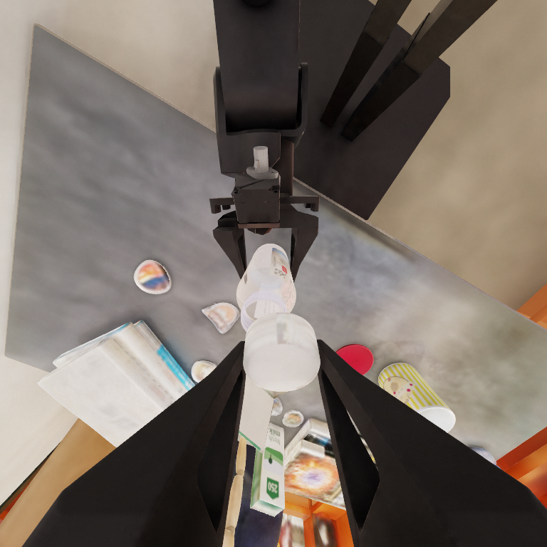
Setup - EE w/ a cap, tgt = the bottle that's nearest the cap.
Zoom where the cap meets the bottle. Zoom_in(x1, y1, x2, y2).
zoom_in(200, 270, 330, 400)
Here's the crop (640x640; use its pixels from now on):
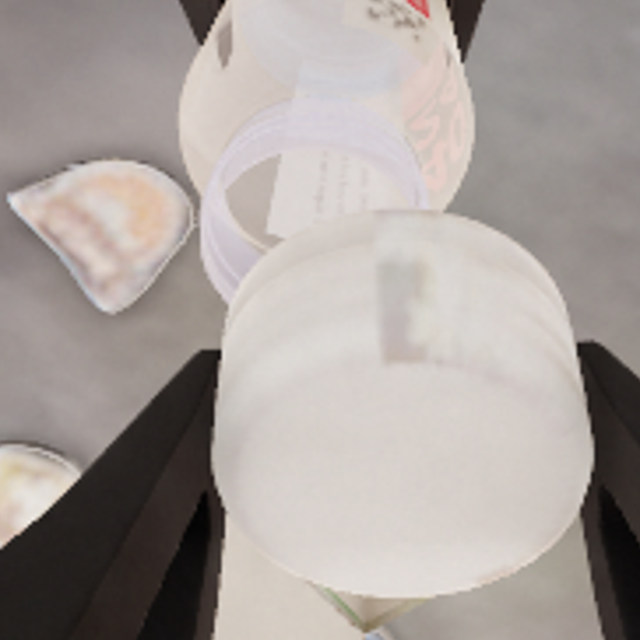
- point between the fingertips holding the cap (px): [398, 387]
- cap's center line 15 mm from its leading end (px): [401, 442]

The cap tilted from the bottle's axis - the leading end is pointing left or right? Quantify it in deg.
1° left
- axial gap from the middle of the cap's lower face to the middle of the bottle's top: 26.8 mm
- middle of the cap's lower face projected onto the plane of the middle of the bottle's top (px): [392, 225]
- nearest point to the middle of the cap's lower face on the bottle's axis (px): [299, 363]
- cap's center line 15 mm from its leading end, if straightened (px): [399, 430]

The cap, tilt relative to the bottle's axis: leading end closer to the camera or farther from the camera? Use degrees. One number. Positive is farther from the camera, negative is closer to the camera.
-7

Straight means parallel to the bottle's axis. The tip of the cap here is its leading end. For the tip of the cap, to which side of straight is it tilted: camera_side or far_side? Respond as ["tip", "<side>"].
["tip", "camera_side"]
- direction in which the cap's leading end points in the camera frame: [0.00, -0.42, 0.91]

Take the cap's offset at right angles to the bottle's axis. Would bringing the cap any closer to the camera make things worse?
Yes
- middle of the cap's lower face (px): [396, 340]
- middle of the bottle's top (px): [313, 245]
